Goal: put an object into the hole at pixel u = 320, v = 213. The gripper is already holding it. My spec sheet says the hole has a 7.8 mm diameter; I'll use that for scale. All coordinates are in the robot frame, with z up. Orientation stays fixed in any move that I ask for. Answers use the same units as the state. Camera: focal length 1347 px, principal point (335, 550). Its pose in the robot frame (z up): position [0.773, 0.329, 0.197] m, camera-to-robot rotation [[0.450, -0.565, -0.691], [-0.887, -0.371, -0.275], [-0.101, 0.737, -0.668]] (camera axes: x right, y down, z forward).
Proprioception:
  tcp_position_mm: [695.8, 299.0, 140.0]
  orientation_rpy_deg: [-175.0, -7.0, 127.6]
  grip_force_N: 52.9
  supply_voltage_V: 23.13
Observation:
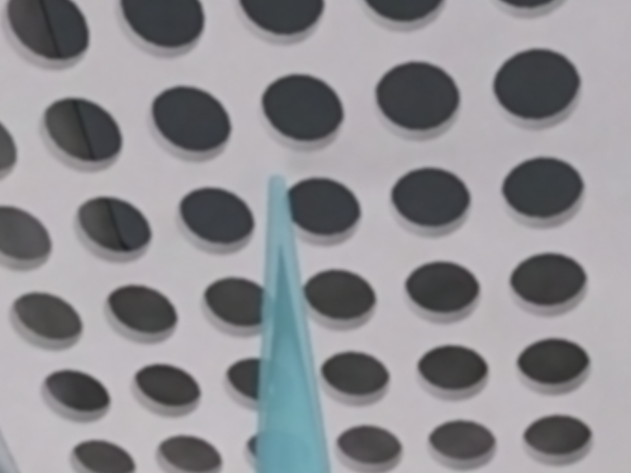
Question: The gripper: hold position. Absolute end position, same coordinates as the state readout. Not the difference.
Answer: [695.8, 299.0, 140.0]

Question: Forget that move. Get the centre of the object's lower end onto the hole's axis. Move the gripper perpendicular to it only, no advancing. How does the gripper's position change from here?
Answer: [-2.4, -5.6, 0.0]

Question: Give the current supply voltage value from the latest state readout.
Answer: 23.13 V
